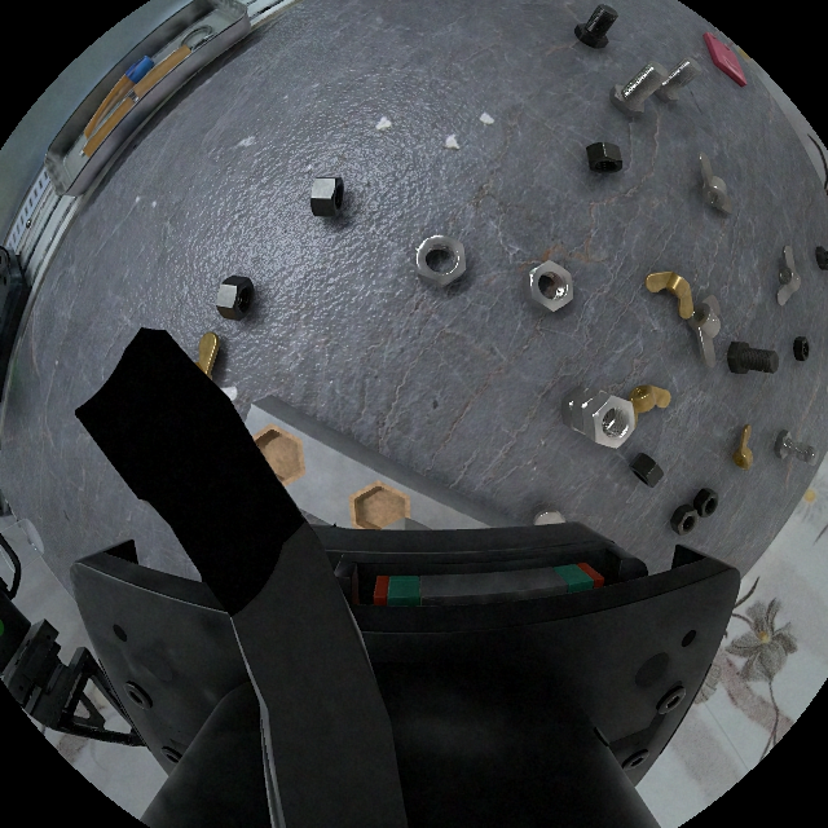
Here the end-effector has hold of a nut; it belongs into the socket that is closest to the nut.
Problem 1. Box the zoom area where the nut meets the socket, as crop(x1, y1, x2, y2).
crop(330, 440, 490, 600)
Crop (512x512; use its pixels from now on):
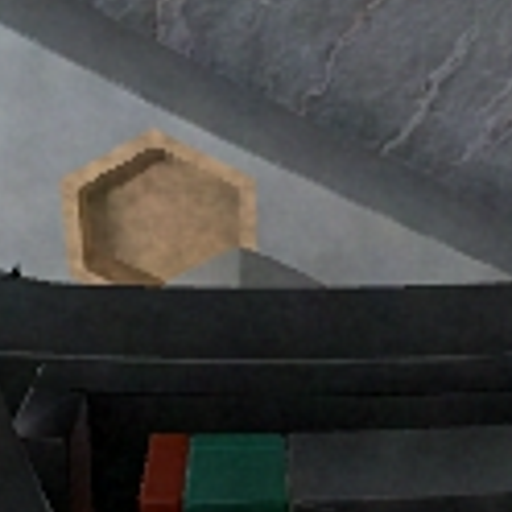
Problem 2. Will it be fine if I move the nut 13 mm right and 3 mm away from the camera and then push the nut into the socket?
No. That move goes the wrong way. Shift the nut 13 mm left and 3 mm away from the camera. Then push it straight in.
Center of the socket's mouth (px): (159, 230)
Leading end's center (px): (243, 331)
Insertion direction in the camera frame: [-0.01, -0.21, 0.98]
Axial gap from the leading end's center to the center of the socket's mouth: 30 mm
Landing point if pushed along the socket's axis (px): (246, 222)
